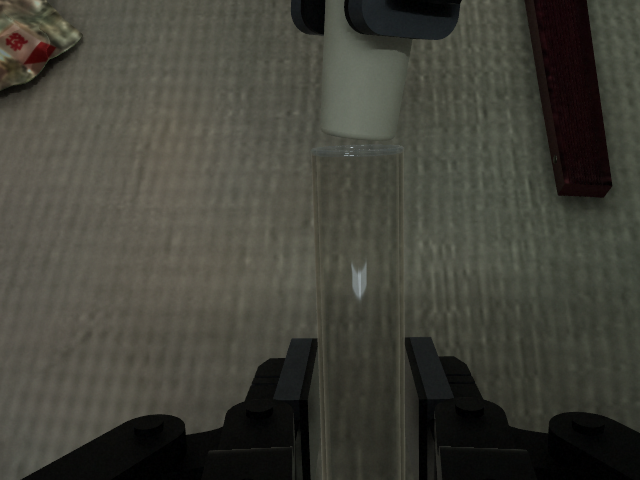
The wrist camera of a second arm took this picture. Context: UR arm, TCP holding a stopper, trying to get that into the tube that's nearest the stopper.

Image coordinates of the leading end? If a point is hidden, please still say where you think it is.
[357, 136]

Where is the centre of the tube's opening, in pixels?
[357, 147]

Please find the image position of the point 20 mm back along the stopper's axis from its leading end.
[367, 40]

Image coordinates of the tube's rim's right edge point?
[398, 146]

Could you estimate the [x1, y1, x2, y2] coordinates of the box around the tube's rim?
[316, 144, 397, 150]

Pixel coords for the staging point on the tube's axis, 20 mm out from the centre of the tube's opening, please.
[355, 52]

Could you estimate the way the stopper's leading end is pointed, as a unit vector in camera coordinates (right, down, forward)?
[-0.10, 0.96, 0.25]

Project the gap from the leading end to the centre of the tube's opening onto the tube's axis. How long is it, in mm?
2 mm

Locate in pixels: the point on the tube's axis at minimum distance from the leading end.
[356, 136]

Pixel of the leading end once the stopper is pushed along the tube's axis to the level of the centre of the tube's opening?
[357, 147]

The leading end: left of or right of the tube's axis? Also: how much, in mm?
0 mm

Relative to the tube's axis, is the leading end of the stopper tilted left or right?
left

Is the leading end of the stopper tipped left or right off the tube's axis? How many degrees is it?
left, 7°

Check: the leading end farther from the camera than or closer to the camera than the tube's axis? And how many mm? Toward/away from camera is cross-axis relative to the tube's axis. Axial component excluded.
Can't tell exactly from this view: somewhere between 7 mm closer and 7 mm farther. I'd look again from closer, or from another side.
